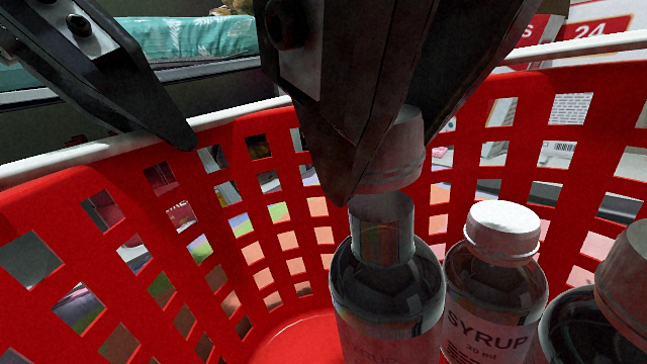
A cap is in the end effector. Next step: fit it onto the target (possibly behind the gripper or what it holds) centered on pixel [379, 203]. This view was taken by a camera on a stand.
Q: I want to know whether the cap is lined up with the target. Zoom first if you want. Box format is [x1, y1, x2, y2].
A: [300, 100, 470, 270]
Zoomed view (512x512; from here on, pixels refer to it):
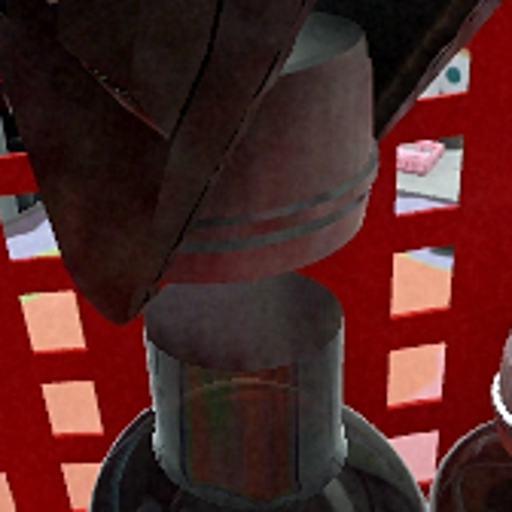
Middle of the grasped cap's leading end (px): [213, 213]
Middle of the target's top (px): [239, 311]
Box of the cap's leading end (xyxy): [74, 159, 366, 288]
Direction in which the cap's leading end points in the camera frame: [0.16, 0.88, 0.45]
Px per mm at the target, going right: 9.7
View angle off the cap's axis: 64.1 degrees
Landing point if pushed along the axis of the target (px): [220, 319]
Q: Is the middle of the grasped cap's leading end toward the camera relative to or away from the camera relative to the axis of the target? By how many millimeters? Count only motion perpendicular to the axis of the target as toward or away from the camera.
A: Toward, 1.3 mm
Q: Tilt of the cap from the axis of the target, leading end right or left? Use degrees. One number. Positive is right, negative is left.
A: 0.4
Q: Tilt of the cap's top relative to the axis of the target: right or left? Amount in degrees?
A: Left, 0.4 degrees
